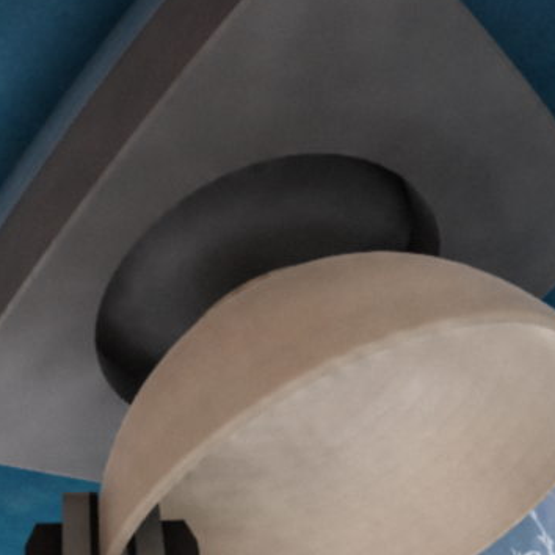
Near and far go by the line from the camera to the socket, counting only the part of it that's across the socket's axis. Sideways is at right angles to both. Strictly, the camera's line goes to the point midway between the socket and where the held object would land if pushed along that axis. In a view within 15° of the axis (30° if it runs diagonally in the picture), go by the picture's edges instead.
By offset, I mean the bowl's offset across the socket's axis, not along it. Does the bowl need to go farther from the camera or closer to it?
Closer to the camera, by 13.6 mm.
